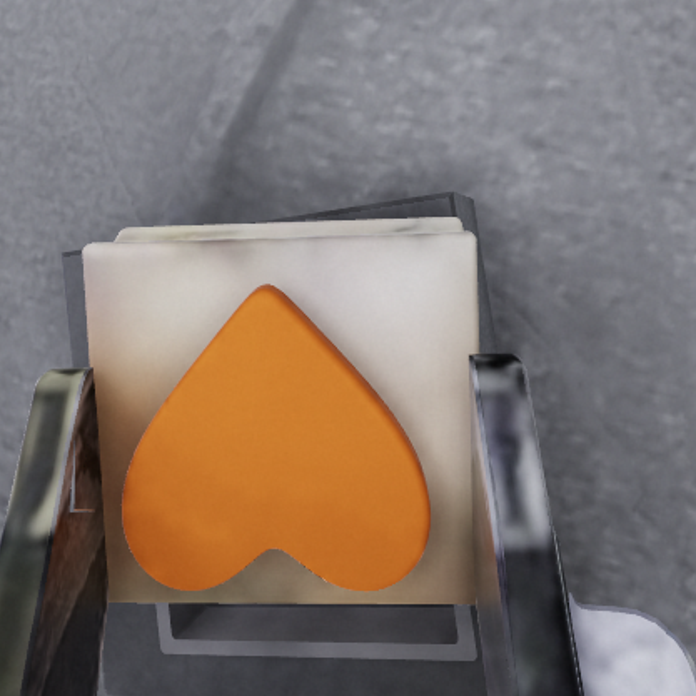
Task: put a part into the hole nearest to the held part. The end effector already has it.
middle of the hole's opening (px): (288, 491)
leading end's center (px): (295, 379)
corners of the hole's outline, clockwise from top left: (142, 360), (413, 332), (459, 644), (172, 639)
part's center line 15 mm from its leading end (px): (285, 416)
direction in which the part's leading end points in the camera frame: [0.08, -0.07, 0.99]
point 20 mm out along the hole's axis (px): (243, 532)
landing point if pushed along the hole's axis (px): (332, 360)
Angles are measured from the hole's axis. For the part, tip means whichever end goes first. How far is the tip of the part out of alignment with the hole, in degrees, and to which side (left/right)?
13.9 degrees, left
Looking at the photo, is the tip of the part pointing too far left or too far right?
It's pointing too far left.
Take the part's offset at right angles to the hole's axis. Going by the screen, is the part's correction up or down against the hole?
The correction is down on the screen.
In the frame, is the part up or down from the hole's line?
It's up from the line in the frame.
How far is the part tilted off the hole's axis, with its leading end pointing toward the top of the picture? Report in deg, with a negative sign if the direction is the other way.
+8.2
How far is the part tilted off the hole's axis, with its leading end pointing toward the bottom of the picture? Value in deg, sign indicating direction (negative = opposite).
-8.2
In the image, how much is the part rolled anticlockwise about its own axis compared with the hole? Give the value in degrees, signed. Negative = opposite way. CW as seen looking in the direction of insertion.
-7.2
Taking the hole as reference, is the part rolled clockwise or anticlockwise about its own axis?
clockwise
